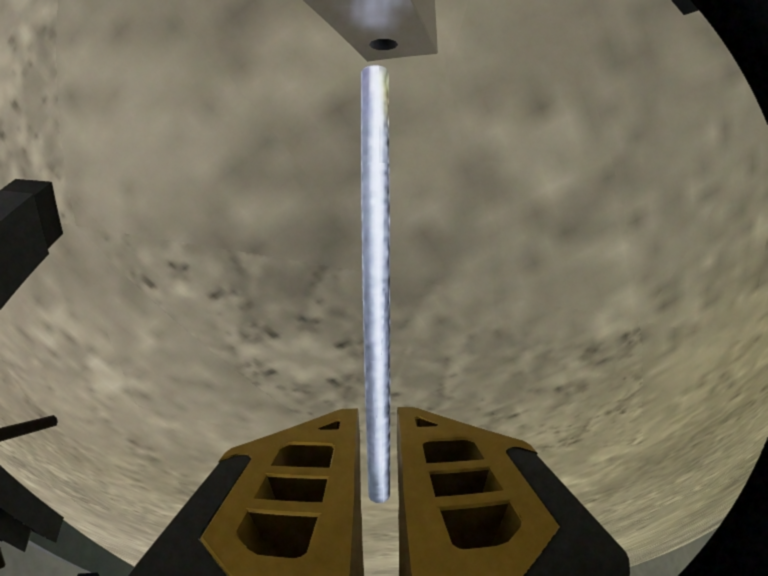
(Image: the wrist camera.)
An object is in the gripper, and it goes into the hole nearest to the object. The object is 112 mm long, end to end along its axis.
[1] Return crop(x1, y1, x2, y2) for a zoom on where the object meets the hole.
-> crop(230, 0, 490, 260)
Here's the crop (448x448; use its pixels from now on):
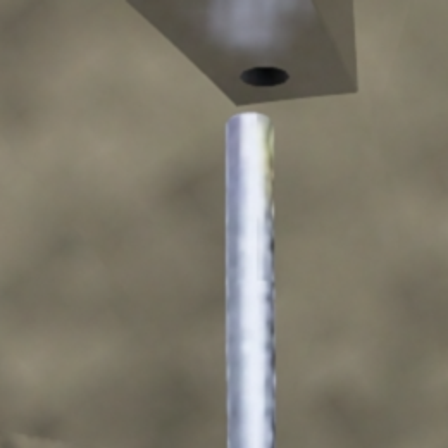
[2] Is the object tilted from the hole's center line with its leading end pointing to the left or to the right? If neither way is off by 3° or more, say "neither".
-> neither
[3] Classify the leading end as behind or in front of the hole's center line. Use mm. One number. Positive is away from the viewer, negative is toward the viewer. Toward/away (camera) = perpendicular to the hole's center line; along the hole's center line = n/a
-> -4.0
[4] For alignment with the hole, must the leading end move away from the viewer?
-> yes
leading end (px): (249, 119)
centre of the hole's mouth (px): (264, 76)
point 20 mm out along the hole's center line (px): (266, 208)
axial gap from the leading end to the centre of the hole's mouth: 8.4 mm
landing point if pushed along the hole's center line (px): (249, 65)
